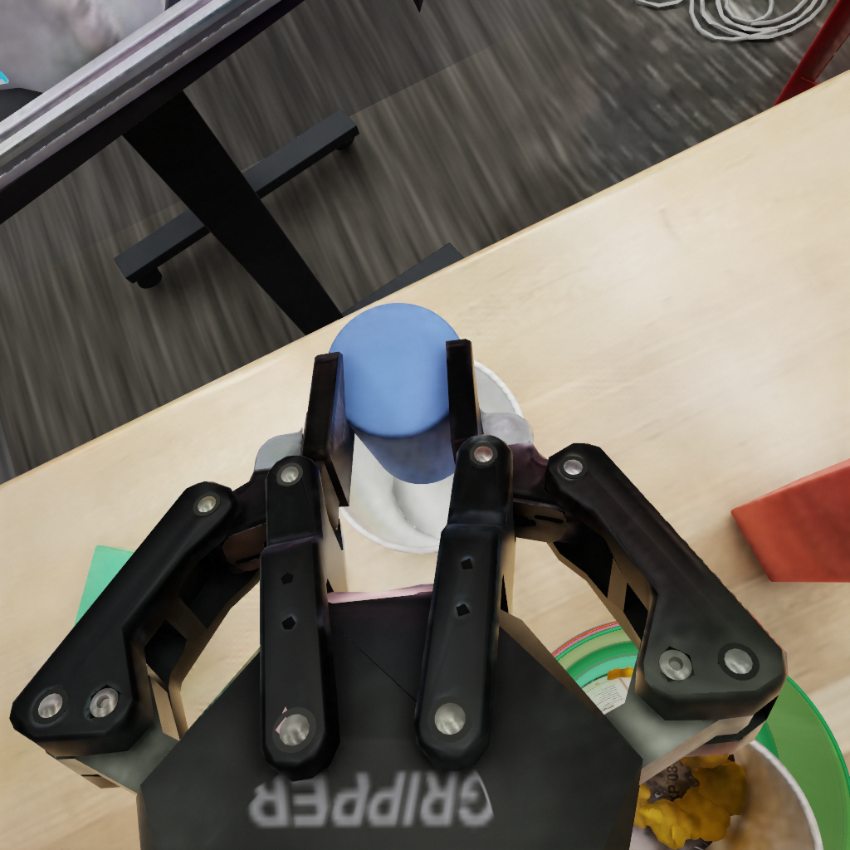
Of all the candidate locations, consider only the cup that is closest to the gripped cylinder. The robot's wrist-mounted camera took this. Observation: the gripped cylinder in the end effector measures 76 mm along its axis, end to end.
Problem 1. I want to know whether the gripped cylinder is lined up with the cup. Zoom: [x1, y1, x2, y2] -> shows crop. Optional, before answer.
[230, 270, 650, 690]
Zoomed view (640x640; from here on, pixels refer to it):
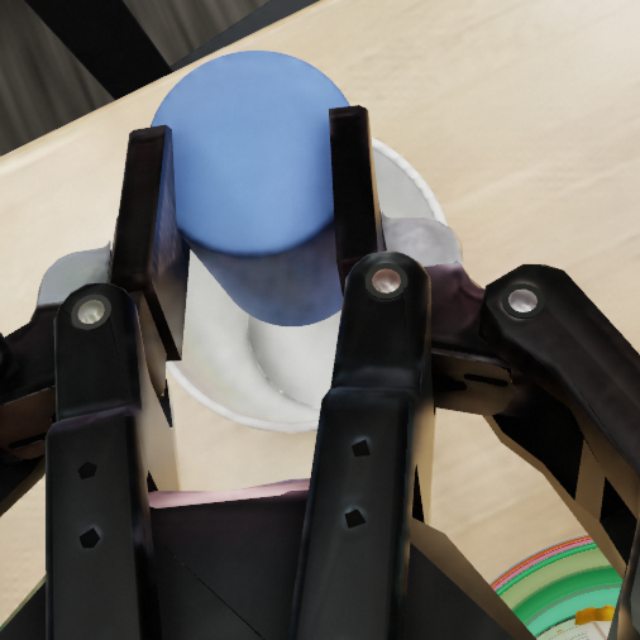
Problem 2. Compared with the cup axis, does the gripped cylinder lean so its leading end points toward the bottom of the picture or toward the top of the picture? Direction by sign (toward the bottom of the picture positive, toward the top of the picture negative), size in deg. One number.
1
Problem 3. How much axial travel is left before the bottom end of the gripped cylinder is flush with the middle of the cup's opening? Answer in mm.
Hard to tell from nearly end-on: about 0 to 27 mm. A side view would settle it.
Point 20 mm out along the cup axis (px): [280, 255]
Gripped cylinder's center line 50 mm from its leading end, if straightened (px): [254, 196]
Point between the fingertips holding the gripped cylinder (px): [255, 152]
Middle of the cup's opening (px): [294, 271]
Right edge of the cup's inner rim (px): [446, 267]
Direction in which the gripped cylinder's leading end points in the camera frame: [0.09, 0.24, 0.97]
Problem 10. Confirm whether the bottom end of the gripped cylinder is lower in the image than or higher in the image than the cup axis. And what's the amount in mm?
Higher, 4.1 mm
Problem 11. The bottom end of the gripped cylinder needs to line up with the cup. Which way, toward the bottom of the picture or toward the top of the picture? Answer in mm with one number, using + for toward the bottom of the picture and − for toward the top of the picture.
4.1
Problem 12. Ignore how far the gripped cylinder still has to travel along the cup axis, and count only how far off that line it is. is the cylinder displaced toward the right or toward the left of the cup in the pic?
toward the right
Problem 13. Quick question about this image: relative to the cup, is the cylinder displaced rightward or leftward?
It's displaced rightward.
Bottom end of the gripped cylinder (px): [293, 249]
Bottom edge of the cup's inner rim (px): [293, 424]
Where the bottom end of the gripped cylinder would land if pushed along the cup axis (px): [297, 255]
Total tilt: 3 degrees
